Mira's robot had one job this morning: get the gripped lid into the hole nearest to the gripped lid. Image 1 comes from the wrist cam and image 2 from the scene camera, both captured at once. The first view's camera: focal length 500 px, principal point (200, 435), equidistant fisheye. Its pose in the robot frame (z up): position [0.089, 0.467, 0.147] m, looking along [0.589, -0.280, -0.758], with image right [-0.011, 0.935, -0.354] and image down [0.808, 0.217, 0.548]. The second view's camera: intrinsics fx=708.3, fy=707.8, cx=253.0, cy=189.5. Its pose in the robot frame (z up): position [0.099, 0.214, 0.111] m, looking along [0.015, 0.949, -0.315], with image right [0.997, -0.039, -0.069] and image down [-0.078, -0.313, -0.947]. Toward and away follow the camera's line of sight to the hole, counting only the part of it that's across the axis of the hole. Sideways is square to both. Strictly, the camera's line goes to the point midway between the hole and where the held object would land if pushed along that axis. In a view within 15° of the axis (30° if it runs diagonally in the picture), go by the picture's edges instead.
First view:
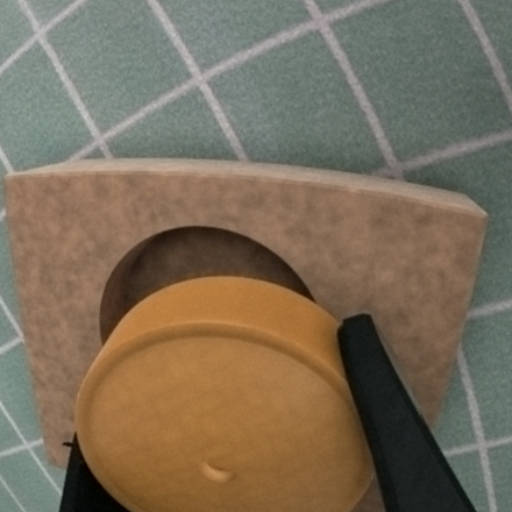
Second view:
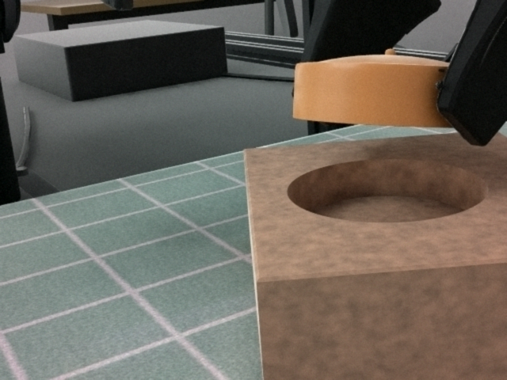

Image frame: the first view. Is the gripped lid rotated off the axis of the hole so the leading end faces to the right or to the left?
left
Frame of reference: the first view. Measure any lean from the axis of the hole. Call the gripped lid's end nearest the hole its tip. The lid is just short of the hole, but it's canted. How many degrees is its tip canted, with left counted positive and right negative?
+12°
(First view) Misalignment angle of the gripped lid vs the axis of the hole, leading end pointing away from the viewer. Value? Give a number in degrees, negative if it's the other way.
-1
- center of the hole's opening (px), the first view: (205, 346)
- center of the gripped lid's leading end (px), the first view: (233, 402)
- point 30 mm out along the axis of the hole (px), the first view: (155, 405)
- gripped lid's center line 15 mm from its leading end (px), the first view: (222, 448)
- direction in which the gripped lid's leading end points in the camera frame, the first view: [0.19, -0.67, 0.72]
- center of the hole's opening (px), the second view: (385, 186)
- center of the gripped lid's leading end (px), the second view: (385, 121)
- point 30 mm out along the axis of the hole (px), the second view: (384, 94)
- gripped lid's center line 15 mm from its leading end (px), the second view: (388, 75)
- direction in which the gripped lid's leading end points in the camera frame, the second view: [-0.04, 0.99, 0.14]
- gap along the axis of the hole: 18 mm
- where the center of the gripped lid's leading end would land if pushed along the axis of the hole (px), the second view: (386, 173)
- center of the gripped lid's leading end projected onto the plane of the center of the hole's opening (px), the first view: (254, 367)
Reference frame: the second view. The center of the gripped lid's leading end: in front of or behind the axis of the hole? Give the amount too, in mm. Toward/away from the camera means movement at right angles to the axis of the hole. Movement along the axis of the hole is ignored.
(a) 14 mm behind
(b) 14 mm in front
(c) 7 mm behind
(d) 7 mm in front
a
